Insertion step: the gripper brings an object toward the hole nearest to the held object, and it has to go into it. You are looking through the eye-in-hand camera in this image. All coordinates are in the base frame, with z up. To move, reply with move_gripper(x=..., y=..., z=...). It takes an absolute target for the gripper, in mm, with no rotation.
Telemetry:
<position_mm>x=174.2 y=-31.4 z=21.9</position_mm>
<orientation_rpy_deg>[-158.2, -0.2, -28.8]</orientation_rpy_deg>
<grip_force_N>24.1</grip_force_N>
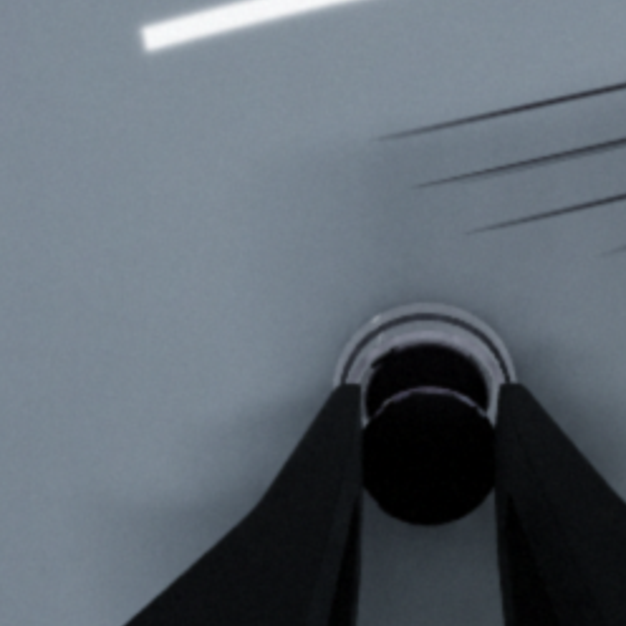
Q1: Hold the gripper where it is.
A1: move_gripper(x=174.2, y=-31.4, z=21.9)
